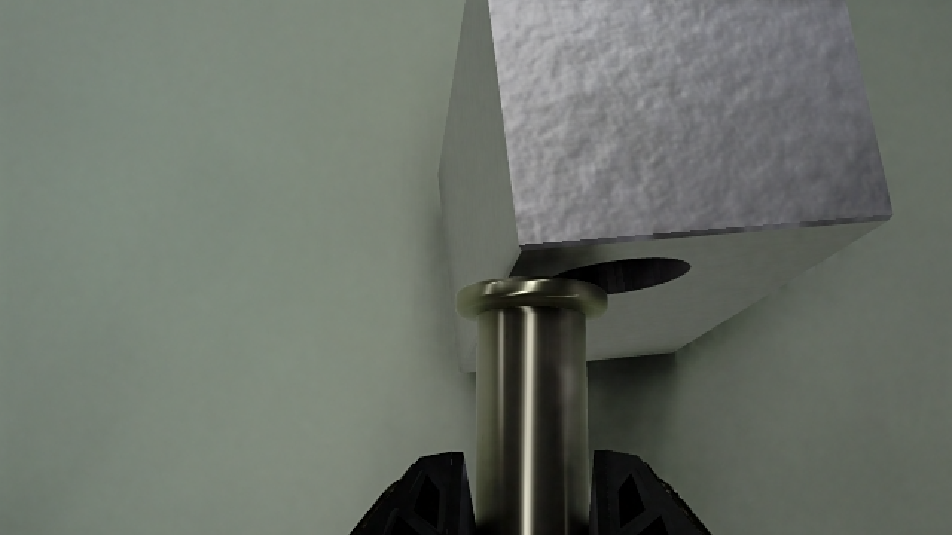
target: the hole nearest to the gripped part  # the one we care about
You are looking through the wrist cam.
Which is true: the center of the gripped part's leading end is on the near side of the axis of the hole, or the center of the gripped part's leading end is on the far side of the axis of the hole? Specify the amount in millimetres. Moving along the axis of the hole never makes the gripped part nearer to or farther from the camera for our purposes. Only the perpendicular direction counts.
8.4 mm to the near side

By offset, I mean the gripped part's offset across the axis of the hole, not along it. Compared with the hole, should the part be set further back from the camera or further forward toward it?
Further back

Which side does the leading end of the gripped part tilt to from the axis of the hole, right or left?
Right

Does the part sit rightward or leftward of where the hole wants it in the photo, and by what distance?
Leftward, 10.9 mm

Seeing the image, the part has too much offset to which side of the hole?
The left

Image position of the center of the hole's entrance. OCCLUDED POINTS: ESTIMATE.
[615, 278]

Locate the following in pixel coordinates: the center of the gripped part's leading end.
[531, 293]

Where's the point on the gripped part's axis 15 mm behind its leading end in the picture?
[531, 414]

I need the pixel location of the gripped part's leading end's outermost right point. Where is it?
[607, 291]

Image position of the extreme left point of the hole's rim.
[540, 288]

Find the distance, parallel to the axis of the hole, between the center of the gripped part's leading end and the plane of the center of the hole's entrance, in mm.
2.3 mm

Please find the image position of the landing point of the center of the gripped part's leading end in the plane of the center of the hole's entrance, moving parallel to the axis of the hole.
[528, 275]

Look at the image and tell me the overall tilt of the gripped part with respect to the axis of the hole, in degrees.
7
